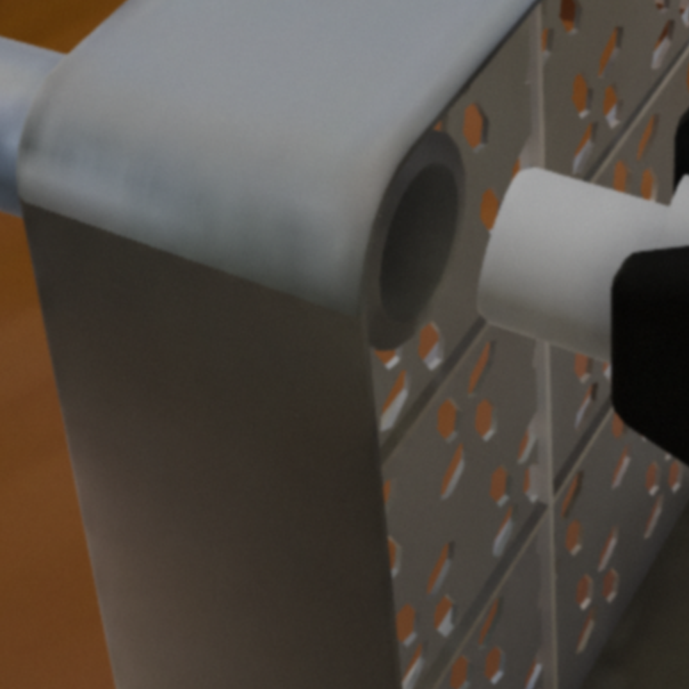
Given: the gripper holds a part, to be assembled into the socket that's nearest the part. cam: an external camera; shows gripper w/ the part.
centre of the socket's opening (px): (418, 242)
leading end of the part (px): (500, 241)
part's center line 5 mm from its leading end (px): (560, 260)
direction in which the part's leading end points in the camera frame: [-0.92, -0.27, 0.29]
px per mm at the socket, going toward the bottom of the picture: 12.2
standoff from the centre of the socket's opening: 8 mm
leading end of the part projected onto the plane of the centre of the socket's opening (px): (416, 215)
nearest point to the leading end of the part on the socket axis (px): (502, 268)
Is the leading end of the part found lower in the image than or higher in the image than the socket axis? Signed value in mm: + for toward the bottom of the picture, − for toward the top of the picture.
-2
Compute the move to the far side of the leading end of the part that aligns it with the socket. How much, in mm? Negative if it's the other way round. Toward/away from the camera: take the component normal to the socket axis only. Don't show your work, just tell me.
+2
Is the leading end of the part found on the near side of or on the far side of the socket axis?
near side
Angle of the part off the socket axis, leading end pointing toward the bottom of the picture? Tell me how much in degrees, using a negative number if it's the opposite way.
-1
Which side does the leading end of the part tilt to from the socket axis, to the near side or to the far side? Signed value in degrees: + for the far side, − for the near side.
-12
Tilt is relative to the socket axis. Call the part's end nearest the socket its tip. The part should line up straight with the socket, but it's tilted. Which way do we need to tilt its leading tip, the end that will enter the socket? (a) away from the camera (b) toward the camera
a
